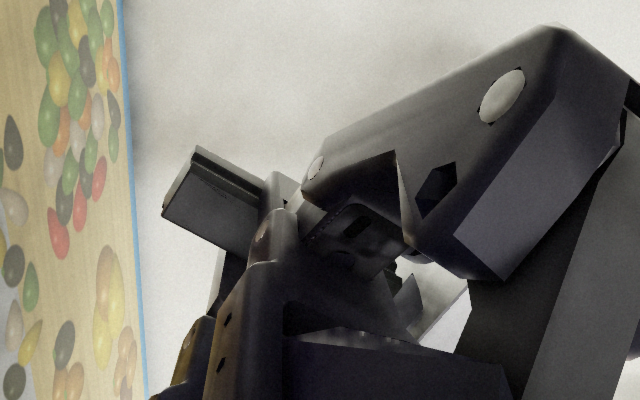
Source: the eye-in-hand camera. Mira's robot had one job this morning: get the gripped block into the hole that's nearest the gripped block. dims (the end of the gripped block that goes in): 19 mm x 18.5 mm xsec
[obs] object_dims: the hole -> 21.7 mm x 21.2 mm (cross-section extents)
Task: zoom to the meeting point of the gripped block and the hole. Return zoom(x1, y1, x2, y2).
zoom(140, 20, 520, 400)
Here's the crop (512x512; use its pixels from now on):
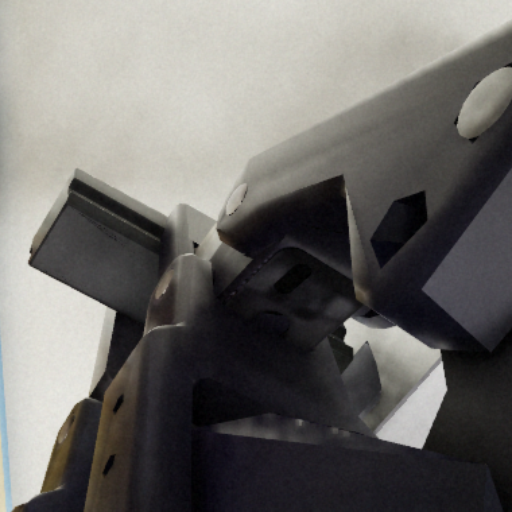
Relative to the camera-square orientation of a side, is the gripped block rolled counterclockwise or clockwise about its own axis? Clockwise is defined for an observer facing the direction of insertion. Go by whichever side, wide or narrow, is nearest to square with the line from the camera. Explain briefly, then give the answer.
Across its leading end, its midline runs from (299, 390) to (349, 331)
Square to the camera, that would run from (305, 399) to (342, 324)
So it's rolled about 25° clockwise
Answer: clockwise
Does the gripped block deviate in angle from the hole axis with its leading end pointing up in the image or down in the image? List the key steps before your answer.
Leading end at (324, 361)
50 mm back along its center line: (131, 261)
If it were straight, that would be at (133, 246)
The difference has a component of 15.3 px down in the image
At about 4.88 px/mm, that's 15.3 / 4.88 = 3.1 mm
Its tail end leans asin(3.1 / 50) = 4° that way, so its leading end points up in the image
Answer: up
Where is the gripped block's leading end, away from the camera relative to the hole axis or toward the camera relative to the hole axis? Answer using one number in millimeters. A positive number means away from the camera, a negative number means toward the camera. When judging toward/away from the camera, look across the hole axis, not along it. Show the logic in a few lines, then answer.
Leading end at (324, 361), hole at (344, 401)
Gap along the axis ≈ 3.9 mm
Pushed straight in, it lands at (338, 370)
Its miss has a component of 21.0 px away from the camera
Scale that way ≈ 1.94 px/mm
Offset = 21.0 / 1.94 = 10.8 mm
Answer: +10.8
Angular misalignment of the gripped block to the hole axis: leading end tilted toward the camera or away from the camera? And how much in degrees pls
8° away
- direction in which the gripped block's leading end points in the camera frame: [0.82, 0.46, 0.35]
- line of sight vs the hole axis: 65°
